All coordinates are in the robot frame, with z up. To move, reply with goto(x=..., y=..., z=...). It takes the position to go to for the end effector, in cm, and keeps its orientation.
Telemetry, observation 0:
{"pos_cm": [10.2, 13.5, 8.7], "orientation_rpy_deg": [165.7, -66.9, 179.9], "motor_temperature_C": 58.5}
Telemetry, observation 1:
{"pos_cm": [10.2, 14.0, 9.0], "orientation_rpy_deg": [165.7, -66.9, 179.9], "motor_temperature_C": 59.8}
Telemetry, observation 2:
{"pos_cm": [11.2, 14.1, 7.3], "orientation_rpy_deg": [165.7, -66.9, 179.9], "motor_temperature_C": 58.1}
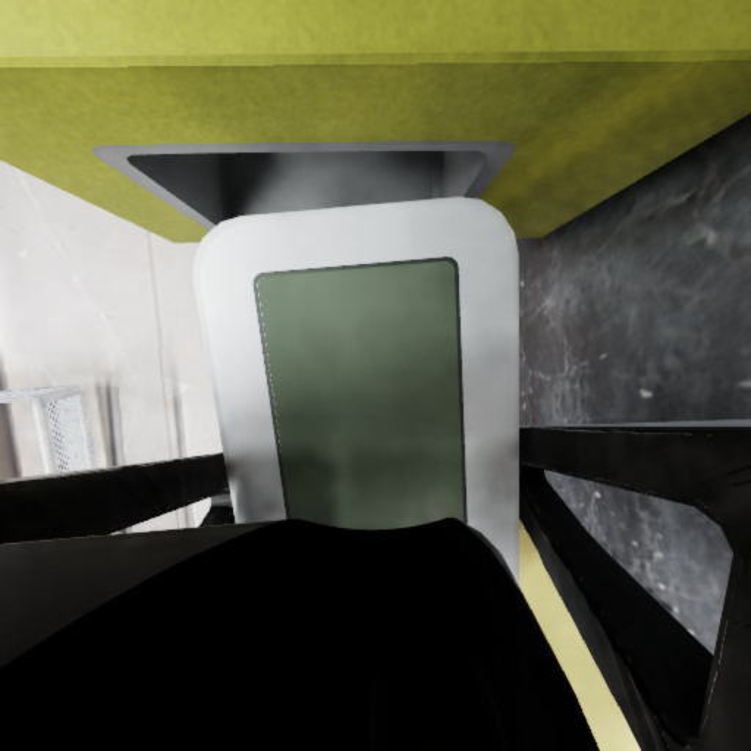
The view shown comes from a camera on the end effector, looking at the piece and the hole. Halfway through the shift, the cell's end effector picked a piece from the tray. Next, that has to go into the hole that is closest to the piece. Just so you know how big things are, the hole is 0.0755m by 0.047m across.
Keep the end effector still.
goto(x=11.2, y=14.1, z=7.3)

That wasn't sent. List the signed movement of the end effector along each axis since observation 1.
[1.0, 0.1, -1.7]
